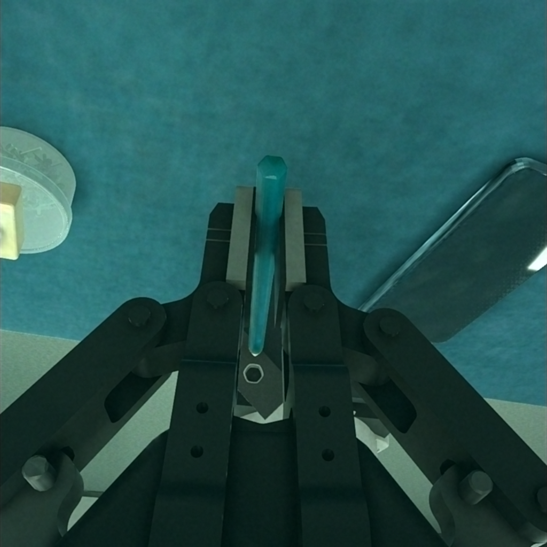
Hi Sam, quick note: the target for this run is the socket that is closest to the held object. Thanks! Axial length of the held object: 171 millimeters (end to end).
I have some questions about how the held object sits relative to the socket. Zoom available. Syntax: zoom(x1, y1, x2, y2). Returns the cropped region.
zoom(200, 310, 300, 410)
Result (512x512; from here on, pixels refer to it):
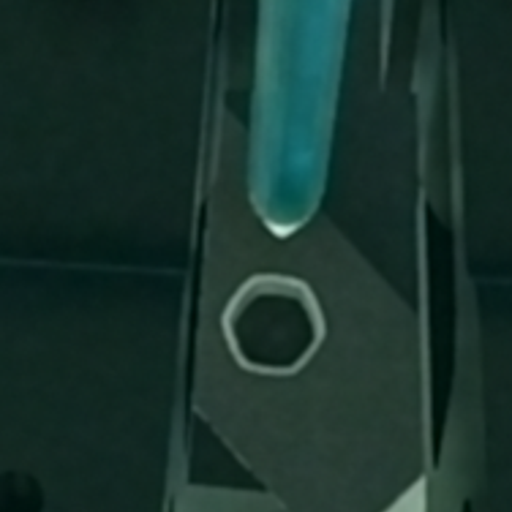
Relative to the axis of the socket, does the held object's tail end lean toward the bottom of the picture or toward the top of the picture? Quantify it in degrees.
up, 11°
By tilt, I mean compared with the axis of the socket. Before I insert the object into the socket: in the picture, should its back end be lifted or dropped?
Dropped
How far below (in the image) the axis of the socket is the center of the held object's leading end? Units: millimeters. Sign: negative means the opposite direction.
-9.0
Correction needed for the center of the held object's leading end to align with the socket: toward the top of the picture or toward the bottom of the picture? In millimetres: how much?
down, 9.0 mm
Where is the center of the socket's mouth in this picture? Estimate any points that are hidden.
(273, 324)
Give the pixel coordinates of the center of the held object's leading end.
(281, 234)
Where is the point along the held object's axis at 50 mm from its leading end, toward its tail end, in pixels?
(296, 79)
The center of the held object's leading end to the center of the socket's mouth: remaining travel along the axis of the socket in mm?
Hard to tell from nearly end-on: probably 0 to 20 mm. A side view would settle it.
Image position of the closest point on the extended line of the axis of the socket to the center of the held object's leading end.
(273, 323)
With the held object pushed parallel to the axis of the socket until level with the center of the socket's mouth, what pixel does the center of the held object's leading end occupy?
(281, 236)
